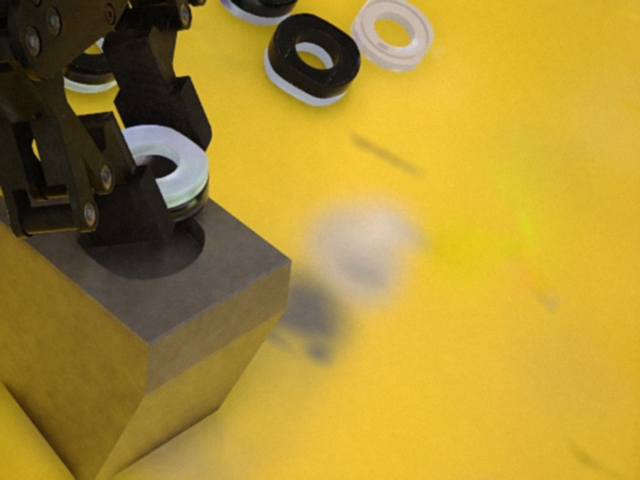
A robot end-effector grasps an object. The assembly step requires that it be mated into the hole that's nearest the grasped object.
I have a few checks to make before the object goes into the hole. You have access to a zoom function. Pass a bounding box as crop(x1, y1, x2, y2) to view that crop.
crop(20, 80, 270, 330)
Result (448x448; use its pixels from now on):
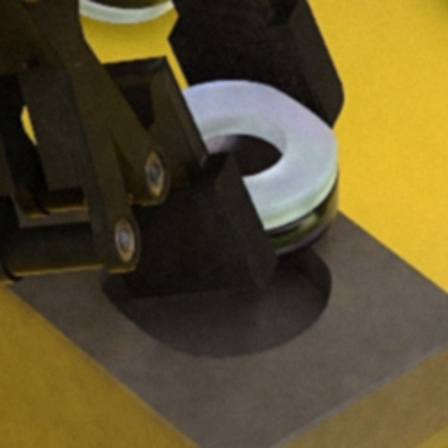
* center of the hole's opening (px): [215, 277]
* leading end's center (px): [235, 201]
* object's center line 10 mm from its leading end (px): [234, 143]
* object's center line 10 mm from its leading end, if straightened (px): [238, 143]
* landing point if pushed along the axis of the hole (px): [234, 221]

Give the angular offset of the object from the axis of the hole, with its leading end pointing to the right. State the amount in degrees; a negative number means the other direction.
3

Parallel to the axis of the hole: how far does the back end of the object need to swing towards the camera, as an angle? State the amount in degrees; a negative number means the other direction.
0

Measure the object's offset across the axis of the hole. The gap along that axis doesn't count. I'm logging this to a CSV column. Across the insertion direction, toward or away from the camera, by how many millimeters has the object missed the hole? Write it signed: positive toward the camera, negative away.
-11

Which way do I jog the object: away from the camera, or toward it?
toward
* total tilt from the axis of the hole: 3°
